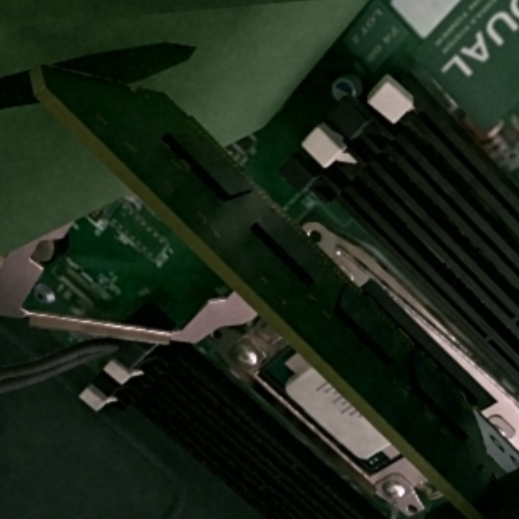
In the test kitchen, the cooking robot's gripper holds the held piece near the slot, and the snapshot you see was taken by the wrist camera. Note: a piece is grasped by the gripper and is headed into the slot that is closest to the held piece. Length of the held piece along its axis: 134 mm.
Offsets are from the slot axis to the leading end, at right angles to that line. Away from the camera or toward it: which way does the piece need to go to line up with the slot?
away
